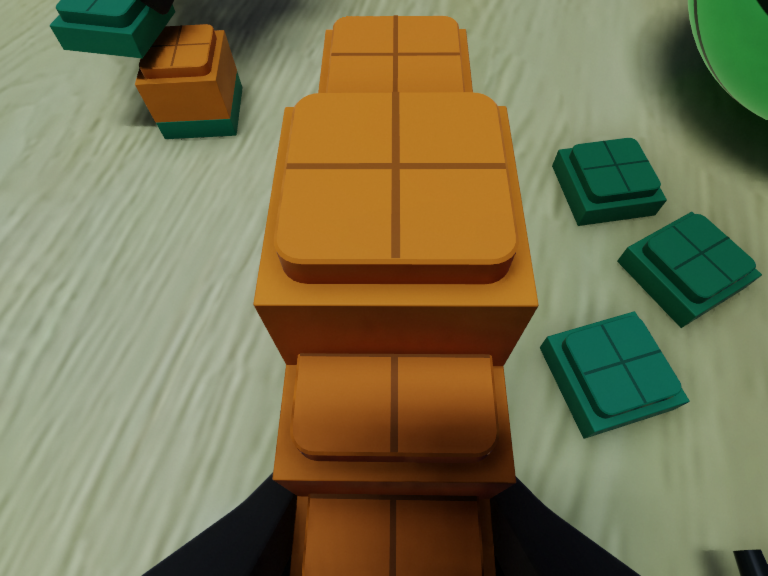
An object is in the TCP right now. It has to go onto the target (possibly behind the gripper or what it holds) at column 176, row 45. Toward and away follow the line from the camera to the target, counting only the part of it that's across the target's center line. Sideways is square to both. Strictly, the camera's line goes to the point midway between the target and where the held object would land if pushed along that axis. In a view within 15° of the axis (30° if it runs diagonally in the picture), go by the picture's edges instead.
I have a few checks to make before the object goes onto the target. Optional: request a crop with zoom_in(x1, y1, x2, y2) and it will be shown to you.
zoom_in(0, 0, 280, 280)
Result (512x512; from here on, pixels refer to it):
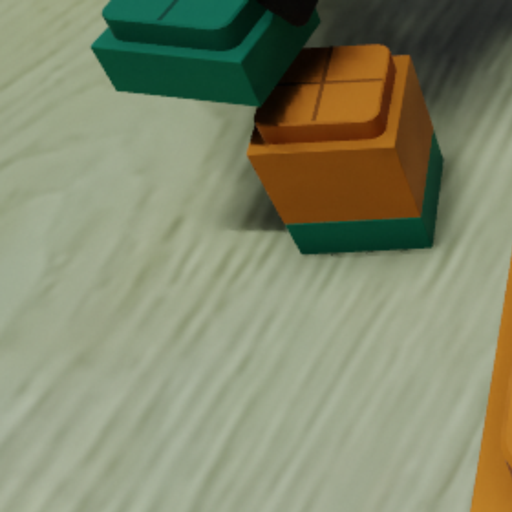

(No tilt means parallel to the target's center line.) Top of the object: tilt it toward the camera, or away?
Toward

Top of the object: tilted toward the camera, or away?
Away

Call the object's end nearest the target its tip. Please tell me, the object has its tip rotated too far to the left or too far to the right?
Too far to the left.

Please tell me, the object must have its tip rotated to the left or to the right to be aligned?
To the right.

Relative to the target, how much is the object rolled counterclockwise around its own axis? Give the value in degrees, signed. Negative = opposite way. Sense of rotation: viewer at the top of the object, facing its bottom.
-12.7

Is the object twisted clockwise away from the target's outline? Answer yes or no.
Yes

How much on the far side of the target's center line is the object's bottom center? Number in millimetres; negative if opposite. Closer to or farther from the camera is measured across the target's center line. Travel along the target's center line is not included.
+11

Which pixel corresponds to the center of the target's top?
(322, 82)

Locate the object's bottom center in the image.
(222, 55)

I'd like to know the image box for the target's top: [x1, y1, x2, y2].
[248, 41, 392, 125]

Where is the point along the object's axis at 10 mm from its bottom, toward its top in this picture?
(199, 7)

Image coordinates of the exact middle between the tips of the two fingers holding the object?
(204, 8)

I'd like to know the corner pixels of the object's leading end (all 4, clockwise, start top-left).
(187, 8), (321, 22), (260, 107), (115, 91)

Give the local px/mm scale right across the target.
4.7

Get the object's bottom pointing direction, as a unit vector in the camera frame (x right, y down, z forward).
[0.00, 0.52, 0.85]

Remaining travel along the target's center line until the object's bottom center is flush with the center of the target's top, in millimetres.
5 mm

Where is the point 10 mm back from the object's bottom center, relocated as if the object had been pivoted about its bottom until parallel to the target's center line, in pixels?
(198, 8)

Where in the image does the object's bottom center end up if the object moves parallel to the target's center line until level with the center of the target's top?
(233, 77)
